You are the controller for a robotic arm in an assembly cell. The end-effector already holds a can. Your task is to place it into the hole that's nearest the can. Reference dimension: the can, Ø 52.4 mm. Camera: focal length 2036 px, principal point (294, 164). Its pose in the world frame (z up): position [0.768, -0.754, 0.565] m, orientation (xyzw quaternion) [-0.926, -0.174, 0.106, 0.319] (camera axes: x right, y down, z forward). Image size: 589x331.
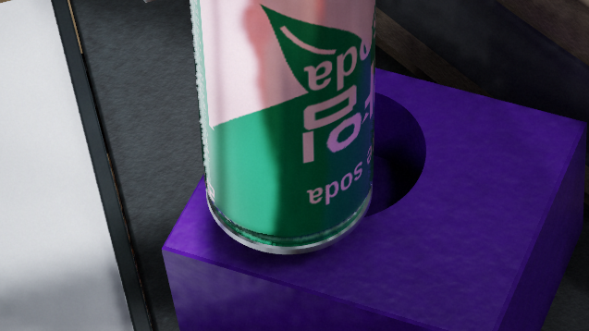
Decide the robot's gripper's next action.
Swing the can's top 4° left, pivoting on its leading end. Shift the can 17.5 mm right and 21.6 mm away from the camera. Then slide it straight in.
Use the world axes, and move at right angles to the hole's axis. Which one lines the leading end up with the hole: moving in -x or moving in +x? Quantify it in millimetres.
+x, 5.2 mm
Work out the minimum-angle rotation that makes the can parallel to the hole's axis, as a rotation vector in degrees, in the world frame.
[3, -3, 0]
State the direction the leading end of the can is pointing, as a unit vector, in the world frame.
[-0.05, -0.06, -1.00]
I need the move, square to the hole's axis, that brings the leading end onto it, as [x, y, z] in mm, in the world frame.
[5.2, 27.4, 0.0]
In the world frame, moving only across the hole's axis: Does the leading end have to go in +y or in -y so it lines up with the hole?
+y
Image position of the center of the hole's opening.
(340, 152)
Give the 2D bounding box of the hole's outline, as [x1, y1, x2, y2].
[255, 87, 425, 220]
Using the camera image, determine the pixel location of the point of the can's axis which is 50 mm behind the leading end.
(285, 80)
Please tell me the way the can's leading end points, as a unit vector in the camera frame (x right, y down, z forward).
[0.02, 0.66, 0.75]
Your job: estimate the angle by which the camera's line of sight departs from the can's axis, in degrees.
40°
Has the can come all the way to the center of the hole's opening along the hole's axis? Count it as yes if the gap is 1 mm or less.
No
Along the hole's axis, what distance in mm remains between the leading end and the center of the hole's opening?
10.9 mm
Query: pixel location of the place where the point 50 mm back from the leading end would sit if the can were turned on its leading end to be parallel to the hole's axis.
(274, 85)
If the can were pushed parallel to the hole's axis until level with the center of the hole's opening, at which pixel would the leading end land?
(292, 211)
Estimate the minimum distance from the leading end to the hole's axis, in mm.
27.9 mm
